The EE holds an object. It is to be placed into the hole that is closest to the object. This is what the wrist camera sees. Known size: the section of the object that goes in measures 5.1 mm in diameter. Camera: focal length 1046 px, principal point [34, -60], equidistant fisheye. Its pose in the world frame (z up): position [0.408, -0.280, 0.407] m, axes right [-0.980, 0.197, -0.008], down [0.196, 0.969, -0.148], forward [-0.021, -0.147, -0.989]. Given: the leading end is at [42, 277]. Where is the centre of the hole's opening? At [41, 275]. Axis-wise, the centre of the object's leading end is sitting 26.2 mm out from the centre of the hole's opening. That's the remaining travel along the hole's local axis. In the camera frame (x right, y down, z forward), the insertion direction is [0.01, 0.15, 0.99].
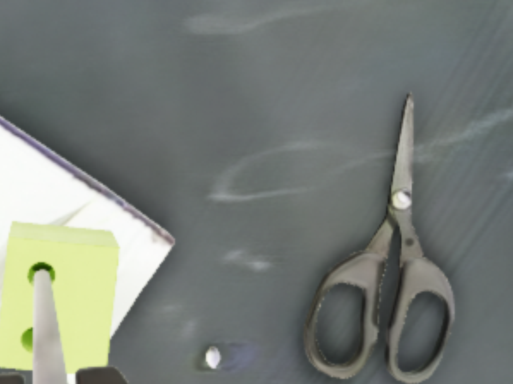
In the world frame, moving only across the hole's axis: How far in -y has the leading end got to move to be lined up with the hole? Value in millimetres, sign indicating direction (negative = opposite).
-4
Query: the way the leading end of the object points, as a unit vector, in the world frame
[0.02, 0.08, -1.00]
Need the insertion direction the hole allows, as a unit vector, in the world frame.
[0.00, 0.00, -1.00]
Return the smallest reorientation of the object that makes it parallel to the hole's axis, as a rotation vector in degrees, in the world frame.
[-5, 1, 0]
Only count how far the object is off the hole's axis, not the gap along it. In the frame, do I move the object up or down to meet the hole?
down
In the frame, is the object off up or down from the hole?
up
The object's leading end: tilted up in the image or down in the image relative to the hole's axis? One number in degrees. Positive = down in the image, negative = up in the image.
5
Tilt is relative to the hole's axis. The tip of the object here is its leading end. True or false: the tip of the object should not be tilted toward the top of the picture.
False
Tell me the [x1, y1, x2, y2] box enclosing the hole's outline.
[27, 262, 55, 289]
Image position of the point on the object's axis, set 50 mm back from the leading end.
[43, 295]
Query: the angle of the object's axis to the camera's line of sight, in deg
5 deg
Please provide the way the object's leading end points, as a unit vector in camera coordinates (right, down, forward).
[0.00, 0.23, 0.97]
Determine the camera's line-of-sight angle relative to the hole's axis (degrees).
10 deg
